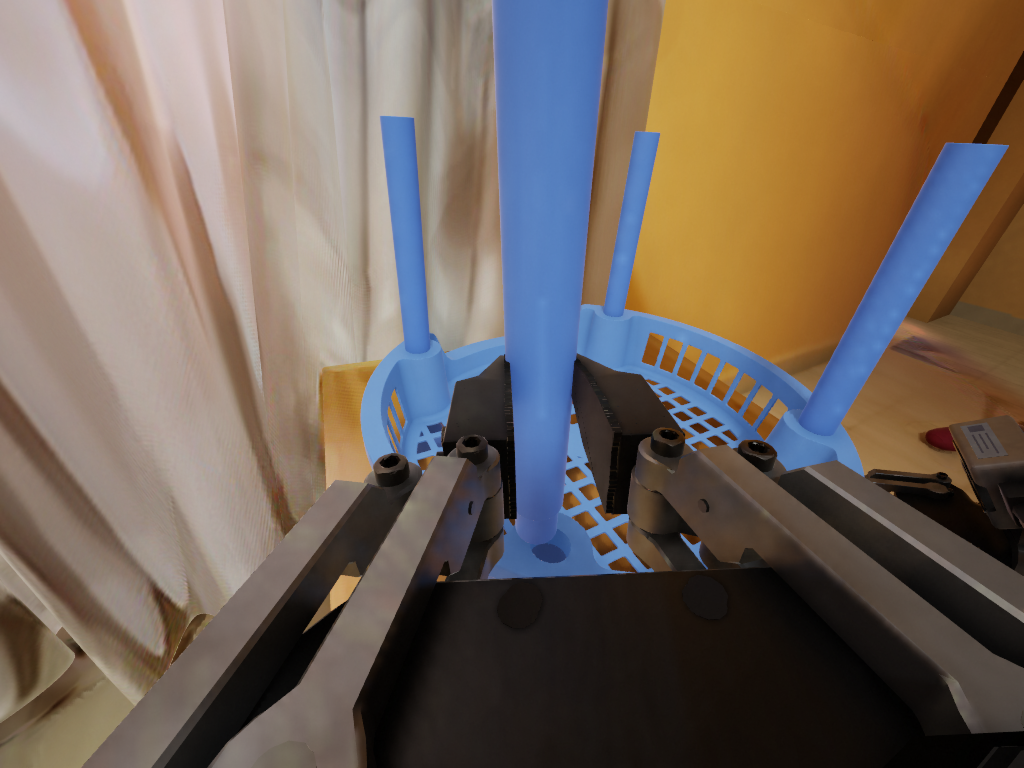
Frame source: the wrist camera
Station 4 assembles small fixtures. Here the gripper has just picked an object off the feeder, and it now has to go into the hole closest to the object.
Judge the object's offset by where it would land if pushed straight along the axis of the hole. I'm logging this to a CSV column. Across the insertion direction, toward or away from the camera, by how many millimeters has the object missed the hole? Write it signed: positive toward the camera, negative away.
3.5
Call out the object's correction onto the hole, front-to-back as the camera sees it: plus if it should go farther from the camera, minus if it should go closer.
+3.5 mm
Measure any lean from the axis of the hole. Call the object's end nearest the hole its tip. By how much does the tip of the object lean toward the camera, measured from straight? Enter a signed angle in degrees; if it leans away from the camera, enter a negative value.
-6°
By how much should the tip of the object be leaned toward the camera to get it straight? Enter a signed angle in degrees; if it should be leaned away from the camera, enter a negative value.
6°
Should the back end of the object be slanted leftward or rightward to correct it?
It should be slanted rightward.
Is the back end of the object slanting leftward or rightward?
It slants leftward.
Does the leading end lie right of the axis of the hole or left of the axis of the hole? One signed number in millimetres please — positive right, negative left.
-7.2
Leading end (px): (536, 526)
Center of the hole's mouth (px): (550, 544)
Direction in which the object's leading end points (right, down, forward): [0.02, 0.79, 0.61]
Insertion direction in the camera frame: [-0.04, 0.84, 0.53]
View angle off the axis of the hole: 37 degrees
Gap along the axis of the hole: 14.7 mm
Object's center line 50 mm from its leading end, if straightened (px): (546, 437)
